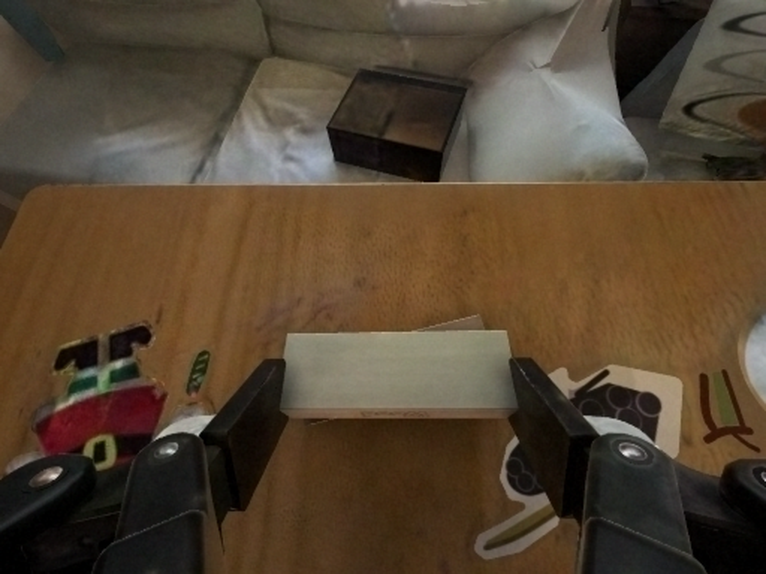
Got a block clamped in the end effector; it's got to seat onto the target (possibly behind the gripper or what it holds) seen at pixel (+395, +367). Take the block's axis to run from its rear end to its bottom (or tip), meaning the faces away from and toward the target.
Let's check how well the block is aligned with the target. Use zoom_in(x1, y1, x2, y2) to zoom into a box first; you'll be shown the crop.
zoom_in(170, 170, 550, 550)
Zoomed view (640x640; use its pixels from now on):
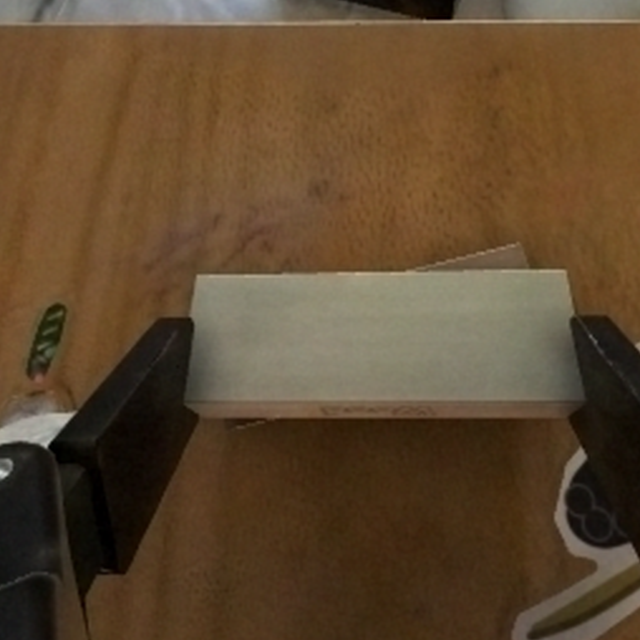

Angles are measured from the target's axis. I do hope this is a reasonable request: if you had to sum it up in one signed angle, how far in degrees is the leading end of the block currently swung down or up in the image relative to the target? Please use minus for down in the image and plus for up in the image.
-12°

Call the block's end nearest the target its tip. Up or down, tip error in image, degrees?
Down 12°

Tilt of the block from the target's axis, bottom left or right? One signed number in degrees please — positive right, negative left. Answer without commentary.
1

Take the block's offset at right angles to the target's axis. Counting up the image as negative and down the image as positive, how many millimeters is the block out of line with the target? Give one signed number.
+5.3 mm

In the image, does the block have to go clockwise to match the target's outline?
No.

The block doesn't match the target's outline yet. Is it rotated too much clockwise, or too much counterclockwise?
It's rotated too much clockwise.

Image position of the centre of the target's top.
[379, 332]

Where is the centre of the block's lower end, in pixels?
[380, 354]

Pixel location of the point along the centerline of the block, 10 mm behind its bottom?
[378, 340]

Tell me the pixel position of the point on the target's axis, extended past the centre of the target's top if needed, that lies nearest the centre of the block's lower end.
[379, 329]

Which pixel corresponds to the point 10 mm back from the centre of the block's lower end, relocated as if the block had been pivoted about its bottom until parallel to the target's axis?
[379, 351]

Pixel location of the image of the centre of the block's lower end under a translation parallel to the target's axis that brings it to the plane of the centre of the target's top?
[380, 356]
